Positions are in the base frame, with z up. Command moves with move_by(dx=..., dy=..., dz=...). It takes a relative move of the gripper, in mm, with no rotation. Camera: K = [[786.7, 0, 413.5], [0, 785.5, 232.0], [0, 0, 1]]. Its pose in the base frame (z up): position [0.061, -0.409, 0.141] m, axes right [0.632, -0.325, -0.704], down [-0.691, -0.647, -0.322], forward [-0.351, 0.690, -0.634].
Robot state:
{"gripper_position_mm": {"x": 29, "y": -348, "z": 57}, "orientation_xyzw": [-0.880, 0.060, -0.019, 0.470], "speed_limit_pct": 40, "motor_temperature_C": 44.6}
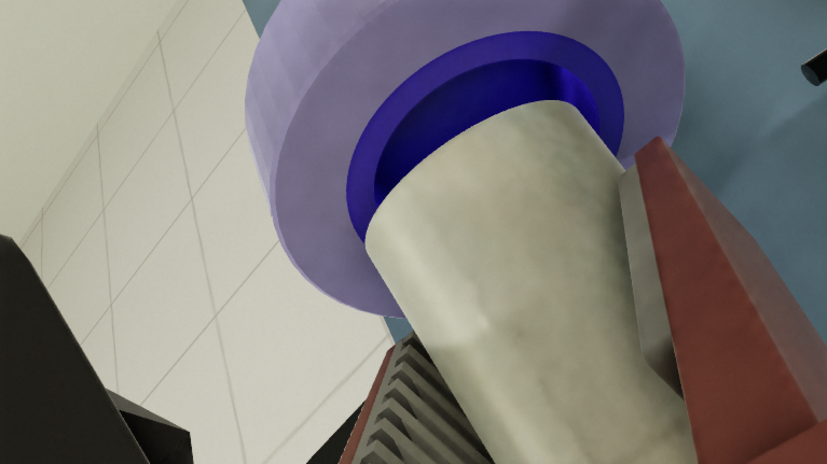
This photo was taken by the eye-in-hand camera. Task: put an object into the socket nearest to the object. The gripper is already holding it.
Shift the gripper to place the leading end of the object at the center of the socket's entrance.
move_by(dx=1, dy=7, dz=-7)
